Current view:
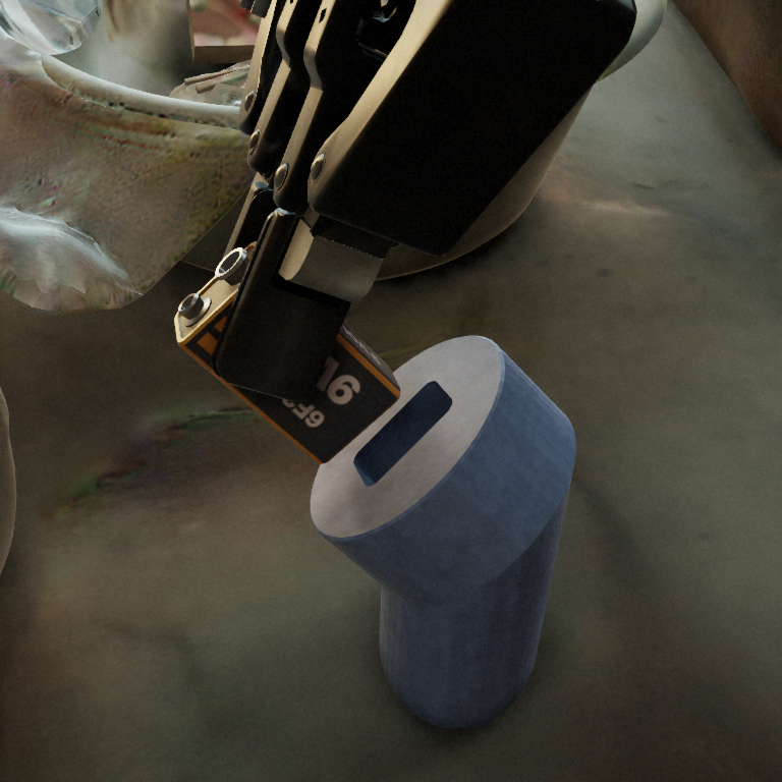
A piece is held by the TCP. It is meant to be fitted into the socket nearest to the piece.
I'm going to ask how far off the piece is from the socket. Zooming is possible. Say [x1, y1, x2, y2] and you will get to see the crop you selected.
[160, 200, 540, 580]
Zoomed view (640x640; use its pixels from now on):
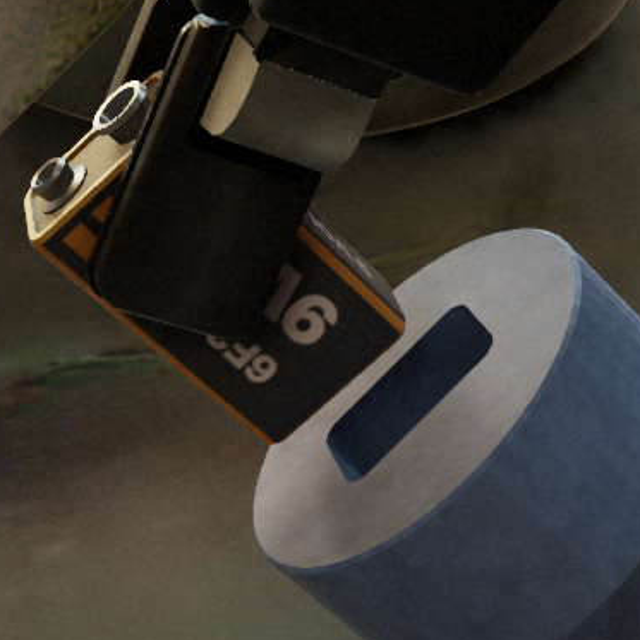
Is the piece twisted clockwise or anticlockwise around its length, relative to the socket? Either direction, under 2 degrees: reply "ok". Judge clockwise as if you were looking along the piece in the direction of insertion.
Clockwise
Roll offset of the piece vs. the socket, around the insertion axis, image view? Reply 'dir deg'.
cw 7
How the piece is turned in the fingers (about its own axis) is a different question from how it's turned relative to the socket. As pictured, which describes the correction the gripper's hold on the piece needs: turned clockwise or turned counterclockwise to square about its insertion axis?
It needs to be turned counterclockwise.
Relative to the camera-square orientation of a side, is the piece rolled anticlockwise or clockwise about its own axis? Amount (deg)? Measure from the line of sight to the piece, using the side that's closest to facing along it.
Clockwise, 13 degrees
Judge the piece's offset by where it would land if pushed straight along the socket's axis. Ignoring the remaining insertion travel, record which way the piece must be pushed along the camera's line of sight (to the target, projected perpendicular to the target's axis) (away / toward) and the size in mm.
Toward, 5 mm
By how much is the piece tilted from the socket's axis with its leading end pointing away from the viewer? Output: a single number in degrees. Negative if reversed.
6
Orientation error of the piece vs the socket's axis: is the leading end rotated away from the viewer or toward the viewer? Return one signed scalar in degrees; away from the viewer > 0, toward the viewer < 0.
6
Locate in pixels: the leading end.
(328, 362)
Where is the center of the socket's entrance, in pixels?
(407, 391)
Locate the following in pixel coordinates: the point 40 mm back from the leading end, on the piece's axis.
(125, 179)
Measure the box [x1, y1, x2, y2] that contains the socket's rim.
[321, 298, 499, 489]
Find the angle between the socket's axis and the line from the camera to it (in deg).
64 degrees
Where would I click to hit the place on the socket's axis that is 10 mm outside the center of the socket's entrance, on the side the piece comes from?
(358, 346)
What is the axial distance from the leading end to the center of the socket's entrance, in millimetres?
9 mm
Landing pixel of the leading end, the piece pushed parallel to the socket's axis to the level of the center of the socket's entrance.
(374, 404)
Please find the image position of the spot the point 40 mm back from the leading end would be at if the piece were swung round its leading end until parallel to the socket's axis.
(118, 171)
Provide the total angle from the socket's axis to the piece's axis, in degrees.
6 degrees
